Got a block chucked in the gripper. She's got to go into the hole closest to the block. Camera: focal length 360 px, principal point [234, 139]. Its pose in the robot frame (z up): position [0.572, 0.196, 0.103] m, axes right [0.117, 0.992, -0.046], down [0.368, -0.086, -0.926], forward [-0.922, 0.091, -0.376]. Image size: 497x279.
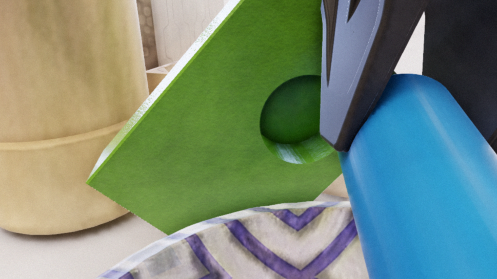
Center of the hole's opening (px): [305, 121]
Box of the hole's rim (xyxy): [259, 75, 351, 163]
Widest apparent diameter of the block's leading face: 124 px
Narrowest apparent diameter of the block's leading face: 87 px
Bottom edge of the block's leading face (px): [377, 164]
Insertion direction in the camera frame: [-0.12, -0.37, 0.92]
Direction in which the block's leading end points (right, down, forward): [0.05, -0.64, 0.76]
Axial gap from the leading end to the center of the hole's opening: 28.2 mm
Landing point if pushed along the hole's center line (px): [346, 95]
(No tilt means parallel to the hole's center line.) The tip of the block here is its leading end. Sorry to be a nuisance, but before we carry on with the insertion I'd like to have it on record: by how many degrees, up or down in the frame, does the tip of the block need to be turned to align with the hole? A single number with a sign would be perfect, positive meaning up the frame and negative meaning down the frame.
-18°
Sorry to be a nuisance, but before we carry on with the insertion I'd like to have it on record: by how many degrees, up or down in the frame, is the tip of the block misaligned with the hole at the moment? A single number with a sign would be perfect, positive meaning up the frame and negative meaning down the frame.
+18°
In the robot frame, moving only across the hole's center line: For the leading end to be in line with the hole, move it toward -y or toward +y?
-y
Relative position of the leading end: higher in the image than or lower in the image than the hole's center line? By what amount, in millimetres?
Higher, 8.6 mm
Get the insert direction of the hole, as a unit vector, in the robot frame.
[-1.00, 0.00, 0.00]
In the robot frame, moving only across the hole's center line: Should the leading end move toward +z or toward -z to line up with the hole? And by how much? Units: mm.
-z, 8.0 mm
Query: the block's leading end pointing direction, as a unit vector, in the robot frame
[-0.94, 0.18, 0.30]
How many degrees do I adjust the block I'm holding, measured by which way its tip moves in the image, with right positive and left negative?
-9°
